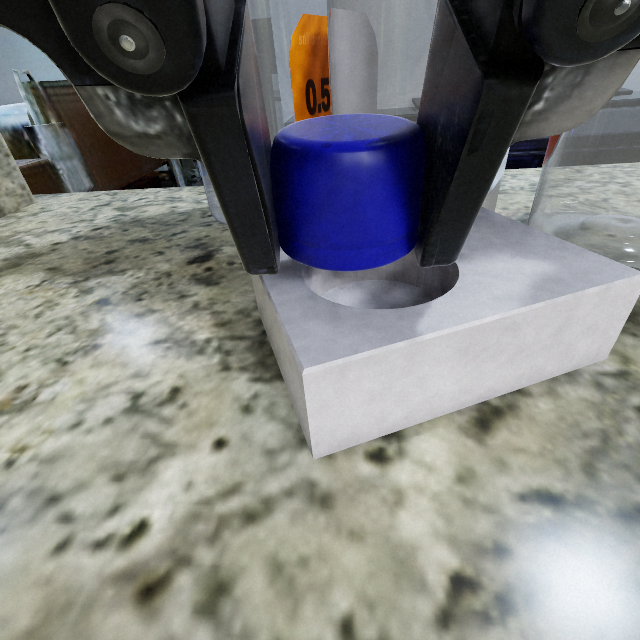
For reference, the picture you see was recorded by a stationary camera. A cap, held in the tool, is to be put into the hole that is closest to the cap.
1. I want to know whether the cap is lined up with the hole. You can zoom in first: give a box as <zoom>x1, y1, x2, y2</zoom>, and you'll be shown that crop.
<zoom>190, 40, 530, 380</zoom>
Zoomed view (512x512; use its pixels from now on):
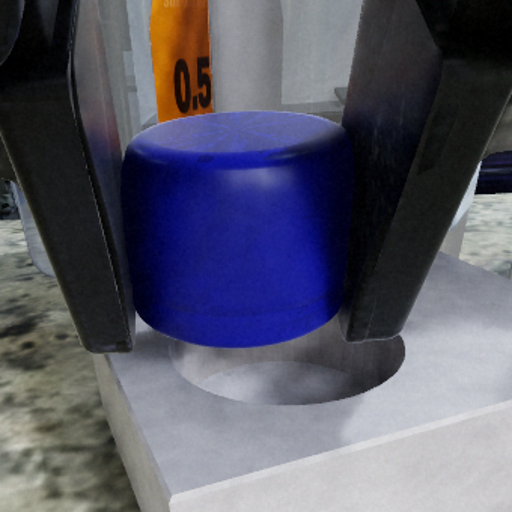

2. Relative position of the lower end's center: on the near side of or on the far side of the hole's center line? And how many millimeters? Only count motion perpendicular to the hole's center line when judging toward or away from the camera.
2.8 mm to the near side

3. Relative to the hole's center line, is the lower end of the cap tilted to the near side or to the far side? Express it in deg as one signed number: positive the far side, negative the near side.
+4

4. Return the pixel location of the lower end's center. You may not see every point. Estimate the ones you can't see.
(237, 299)

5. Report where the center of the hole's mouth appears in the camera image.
(283, 341)

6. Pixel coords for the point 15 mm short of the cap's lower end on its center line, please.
(236, 193)

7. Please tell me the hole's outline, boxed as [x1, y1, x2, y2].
[169, 297, 405, 405]

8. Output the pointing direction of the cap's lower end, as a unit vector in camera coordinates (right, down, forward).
[0.05, 0.78, 0.63]

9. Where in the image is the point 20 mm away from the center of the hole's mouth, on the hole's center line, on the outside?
(287, 210)

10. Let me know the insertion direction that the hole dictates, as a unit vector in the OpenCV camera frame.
[0.07, 0.82, 0.57]

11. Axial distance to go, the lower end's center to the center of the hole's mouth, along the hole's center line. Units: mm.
8.4 mm

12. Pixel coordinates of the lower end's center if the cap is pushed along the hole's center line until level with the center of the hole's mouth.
(238, 350)
